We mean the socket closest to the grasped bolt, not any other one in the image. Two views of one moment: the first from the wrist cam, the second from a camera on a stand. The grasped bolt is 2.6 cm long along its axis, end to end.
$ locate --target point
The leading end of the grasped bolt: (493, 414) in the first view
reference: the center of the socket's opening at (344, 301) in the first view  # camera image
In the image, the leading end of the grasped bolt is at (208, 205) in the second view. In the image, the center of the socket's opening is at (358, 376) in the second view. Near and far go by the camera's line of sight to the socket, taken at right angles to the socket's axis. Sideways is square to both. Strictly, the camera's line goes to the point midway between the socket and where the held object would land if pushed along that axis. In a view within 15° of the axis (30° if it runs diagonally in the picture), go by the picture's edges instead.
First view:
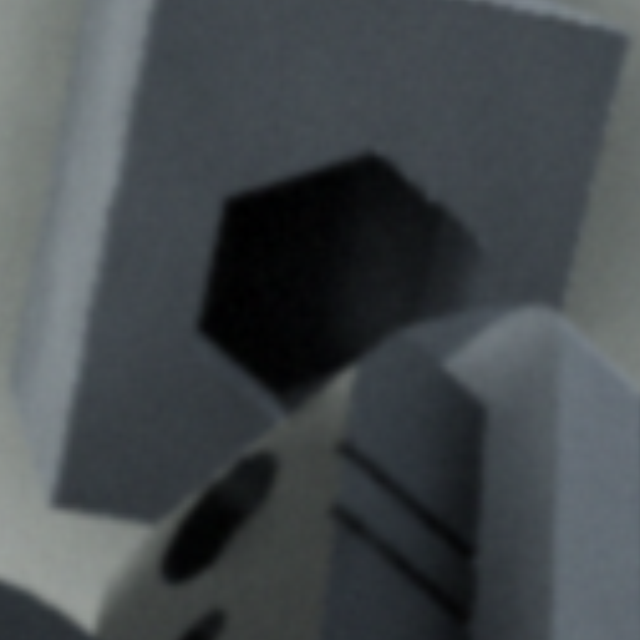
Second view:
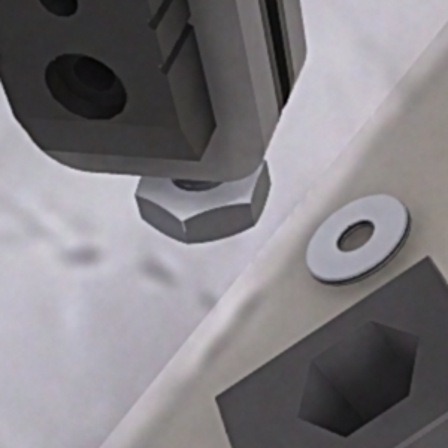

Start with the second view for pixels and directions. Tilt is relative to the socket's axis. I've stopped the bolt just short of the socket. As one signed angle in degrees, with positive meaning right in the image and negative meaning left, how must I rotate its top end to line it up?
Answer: -21°

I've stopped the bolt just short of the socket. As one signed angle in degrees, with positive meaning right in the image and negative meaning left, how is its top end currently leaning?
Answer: 21°

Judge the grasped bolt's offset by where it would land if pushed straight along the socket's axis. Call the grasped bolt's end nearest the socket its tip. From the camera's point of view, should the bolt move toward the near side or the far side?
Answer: Toward the near side.

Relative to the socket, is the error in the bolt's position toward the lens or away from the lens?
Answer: Away from the lens

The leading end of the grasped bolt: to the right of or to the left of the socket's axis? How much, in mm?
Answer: 0.3 mm left

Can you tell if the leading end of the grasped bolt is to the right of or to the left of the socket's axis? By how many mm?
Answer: 0.3 mm left
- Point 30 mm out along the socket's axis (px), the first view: (456, 427)
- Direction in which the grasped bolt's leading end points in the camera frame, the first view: [0.04, -0.62, 0.78]
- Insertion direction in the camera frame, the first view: [-0.19, -0.31, 0.93]
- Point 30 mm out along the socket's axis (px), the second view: (209, 202)
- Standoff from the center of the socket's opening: 28.7 mm
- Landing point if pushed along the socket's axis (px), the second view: (349, 370)
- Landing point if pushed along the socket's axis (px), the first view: (380, 297)

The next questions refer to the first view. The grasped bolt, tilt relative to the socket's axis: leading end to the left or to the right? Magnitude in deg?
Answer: 13 degrees right

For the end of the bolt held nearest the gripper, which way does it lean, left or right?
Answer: left
